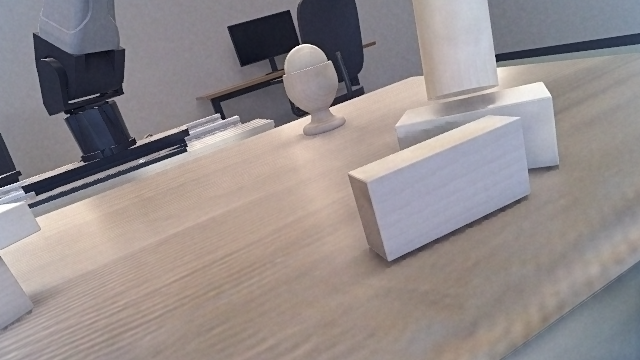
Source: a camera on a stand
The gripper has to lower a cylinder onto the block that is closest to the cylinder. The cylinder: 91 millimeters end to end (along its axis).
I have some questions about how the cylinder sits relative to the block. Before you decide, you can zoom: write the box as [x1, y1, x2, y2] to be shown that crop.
[330, 0, 590, 260]
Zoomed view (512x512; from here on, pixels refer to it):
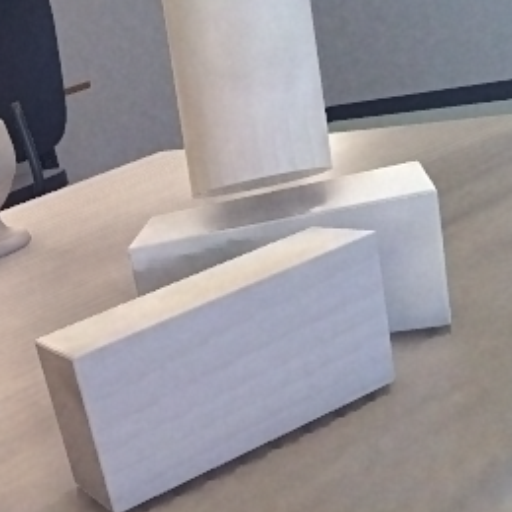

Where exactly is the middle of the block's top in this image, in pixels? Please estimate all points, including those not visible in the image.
(271, 204)

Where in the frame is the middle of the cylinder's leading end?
(260, 183)

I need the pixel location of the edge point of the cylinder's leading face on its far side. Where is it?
(260, 188)

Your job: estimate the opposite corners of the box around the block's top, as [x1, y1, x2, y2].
[125, 158, 437, 248]

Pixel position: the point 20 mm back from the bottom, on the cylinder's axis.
(246, 94)

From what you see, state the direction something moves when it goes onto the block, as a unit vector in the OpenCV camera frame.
[0.29, 0.91, 0.31]

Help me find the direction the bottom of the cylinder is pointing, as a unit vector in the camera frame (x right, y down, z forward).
[0.18, 0.98, 0.07]

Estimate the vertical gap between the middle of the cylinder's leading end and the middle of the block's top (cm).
0.5

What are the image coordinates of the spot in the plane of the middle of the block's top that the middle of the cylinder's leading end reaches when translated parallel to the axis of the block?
(264, 205)

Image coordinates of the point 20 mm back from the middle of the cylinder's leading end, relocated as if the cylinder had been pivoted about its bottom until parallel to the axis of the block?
(244, 93)

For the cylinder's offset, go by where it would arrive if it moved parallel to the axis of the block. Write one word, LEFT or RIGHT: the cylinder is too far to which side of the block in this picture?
LEFT

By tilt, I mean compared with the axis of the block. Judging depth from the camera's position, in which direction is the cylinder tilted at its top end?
Away from the camera's position
